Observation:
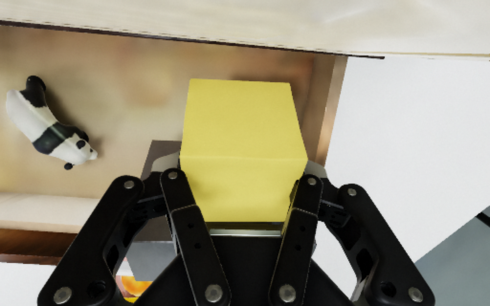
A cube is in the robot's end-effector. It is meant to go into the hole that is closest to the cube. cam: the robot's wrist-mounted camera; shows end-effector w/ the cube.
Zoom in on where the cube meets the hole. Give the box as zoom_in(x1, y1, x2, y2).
zoom_in(170, 80, 360, 270)
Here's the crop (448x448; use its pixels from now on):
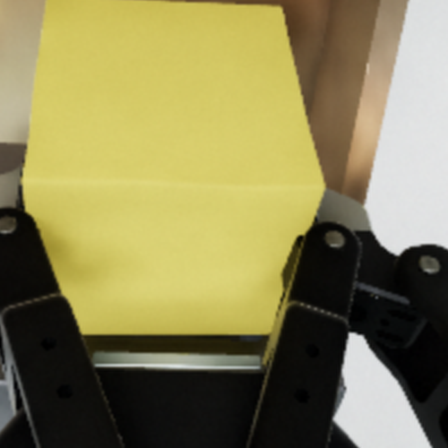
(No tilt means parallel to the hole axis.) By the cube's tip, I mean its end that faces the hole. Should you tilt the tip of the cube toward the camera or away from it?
toward
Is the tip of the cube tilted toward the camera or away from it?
away
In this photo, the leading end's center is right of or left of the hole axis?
Right
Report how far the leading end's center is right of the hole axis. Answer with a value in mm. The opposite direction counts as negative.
+2.6
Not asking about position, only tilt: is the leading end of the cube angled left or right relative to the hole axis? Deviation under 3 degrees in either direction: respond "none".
none
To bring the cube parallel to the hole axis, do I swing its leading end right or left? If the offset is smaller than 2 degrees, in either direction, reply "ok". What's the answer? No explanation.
ok
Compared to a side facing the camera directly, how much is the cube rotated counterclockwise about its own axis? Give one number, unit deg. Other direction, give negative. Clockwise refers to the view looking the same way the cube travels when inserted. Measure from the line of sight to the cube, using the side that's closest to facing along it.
+6
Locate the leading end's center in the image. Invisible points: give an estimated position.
(154, 240)
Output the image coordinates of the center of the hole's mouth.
(145, 245)
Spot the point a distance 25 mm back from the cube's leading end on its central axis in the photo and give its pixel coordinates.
(160, 183)
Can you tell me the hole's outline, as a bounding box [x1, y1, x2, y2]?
[22, 168, 262, 341]
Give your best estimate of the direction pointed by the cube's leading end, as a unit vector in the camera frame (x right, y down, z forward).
[-0.08, 0.66, 0.74]
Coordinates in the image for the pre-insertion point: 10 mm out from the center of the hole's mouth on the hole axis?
(146, 222)
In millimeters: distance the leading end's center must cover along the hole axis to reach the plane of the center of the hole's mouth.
2.9 mm
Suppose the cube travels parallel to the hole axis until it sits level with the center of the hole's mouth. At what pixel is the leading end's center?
(153, 247)
